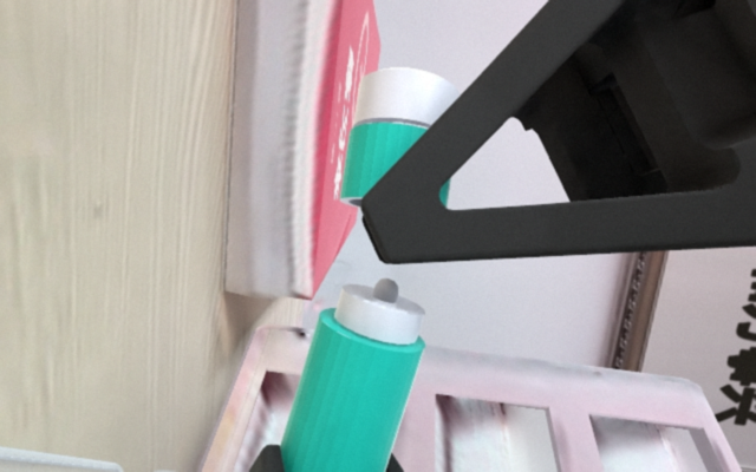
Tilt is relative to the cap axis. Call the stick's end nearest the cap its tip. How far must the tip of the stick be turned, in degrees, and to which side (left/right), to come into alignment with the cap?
9.1 degrees, left

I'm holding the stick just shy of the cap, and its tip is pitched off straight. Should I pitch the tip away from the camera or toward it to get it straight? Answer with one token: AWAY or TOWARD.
AWAY

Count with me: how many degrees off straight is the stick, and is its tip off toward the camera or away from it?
6.9 degrees, toward the camera.

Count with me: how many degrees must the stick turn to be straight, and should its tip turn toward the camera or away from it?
6.9 degrees, away from the camera.

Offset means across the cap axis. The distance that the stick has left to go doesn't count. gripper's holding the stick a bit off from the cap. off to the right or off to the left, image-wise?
to the right

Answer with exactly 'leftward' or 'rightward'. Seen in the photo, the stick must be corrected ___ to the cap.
leftward

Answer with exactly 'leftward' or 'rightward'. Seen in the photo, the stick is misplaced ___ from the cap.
rightward
